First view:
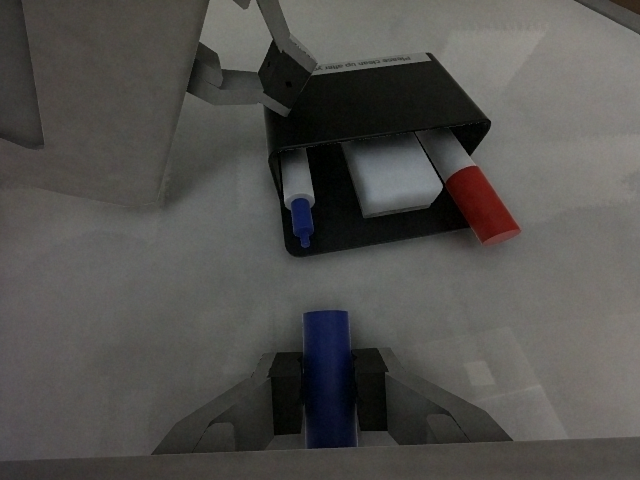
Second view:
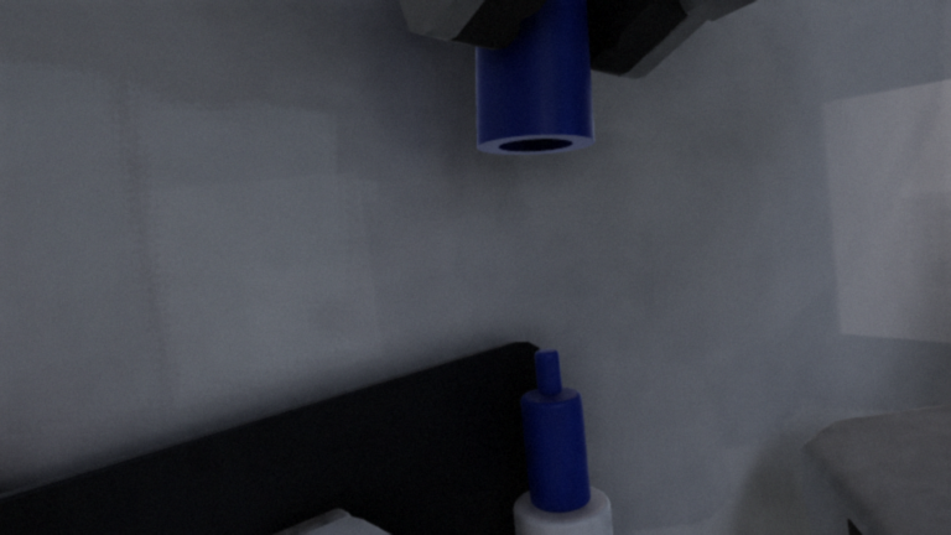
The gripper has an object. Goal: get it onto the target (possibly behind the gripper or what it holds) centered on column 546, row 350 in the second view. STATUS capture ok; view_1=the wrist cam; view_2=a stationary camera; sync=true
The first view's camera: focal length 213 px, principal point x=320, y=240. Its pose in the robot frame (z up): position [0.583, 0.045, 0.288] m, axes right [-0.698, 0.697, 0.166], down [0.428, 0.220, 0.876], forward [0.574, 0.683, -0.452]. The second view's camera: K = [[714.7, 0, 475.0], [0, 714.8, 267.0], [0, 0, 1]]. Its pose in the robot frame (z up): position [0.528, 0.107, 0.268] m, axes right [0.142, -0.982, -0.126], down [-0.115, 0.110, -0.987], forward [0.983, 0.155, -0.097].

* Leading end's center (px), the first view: x=325, y=313
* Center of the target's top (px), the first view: x=305, y=246
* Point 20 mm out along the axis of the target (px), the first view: x=311, y=283
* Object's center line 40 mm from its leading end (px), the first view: x=331, y=441
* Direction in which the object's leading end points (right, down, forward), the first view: [-0.04, -0.90, 0.44]
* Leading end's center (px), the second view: x=535, y=145
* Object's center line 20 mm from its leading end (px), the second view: x=530, y=21
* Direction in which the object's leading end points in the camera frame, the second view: [0.04, 1.00, 0.00]
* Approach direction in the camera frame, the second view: [0.13, 0.99, 0.10]
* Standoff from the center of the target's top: 35.4 mm
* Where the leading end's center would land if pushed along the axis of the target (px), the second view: x=560, y=359
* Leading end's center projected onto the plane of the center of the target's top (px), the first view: x=312, y=238
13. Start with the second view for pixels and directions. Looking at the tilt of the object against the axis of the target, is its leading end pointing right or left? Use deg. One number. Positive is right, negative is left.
-5
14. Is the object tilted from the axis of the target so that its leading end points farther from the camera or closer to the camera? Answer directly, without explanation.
Closer
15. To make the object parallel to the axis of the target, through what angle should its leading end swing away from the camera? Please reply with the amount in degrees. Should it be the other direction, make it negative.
6
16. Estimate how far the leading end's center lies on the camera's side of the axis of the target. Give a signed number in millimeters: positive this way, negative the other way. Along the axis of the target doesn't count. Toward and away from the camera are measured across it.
8.2
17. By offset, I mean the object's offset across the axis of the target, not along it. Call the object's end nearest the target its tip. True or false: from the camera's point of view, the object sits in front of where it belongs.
True
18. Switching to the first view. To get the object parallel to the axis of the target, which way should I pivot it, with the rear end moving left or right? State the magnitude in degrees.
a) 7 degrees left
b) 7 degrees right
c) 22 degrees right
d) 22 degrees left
b
